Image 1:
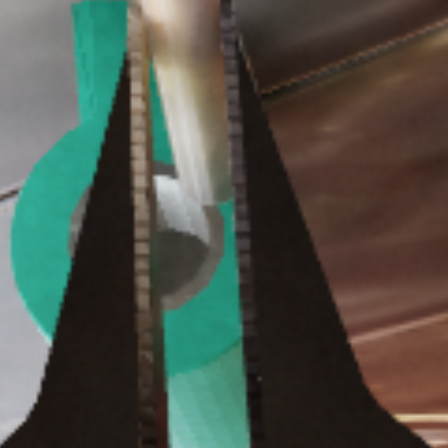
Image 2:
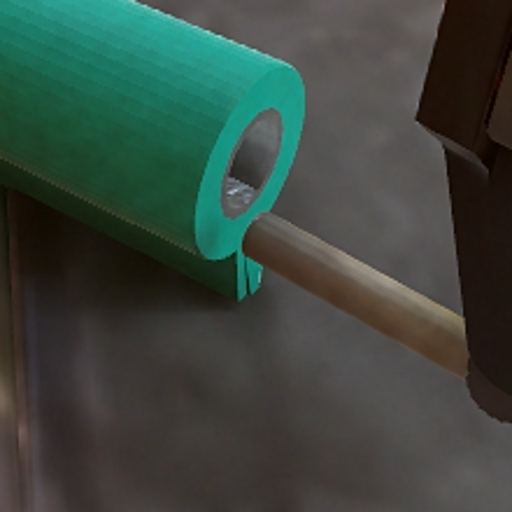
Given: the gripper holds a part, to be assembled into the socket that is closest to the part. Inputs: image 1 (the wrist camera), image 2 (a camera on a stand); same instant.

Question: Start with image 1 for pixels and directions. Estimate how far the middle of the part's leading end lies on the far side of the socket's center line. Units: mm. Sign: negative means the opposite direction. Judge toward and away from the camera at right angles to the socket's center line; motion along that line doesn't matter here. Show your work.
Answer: Image 1: leading end at (211, 176), socket at (146, 236)
Image 2: leading end at (253, 231), socket at (252, 163)
Let g be the gap along the axis, d the offset away from image 1's camera, and s the offset to the right in image 1
s ≈ 6.2 mm
In image 1 it looks 2.2 mm out along the axis: 0.3 g + 0.95 d - 0.06 s = 2.2
In image 2 it looks 2.8 mm out along the axis: 0.93 g + 0.32 d - 0.19 s = 2.8
Solving: g = 3.8 mm, d = 1.5 mm
So: 1.5
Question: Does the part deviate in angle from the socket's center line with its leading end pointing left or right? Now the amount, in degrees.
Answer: 2° left
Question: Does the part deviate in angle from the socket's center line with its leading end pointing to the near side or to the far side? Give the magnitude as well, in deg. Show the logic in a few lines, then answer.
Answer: Leading end at (211, 176)
20 mm back along its center line: (191, 67)
If it were straight, that would be at (184, 84)
The difference has a component of 13.8 px to the far side
At about 14.17 px/mm, that's 13.8 / 14.17 = 1.0 mm
Its tail end leans asin(1.0 / 20) = 3° that way, so its leading end points to the near side
So: 3° to the near side
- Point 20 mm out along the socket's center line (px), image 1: (110, 153)
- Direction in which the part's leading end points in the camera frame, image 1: [0.16, 0.47, 0.87]
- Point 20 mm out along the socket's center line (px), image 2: (431, 244)
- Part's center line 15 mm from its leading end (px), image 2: (386, 305)
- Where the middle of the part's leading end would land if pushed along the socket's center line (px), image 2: (221, 216)
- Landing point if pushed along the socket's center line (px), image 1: (216, 191)
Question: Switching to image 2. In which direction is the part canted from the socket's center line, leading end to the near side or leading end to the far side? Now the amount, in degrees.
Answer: 1° to the near side
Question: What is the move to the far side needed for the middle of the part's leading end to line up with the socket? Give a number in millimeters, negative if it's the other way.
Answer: 1.8
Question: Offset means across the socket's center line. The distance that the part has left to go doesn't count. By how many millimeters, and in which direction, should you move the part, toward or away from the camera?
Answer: 1.8 mm away from the camera
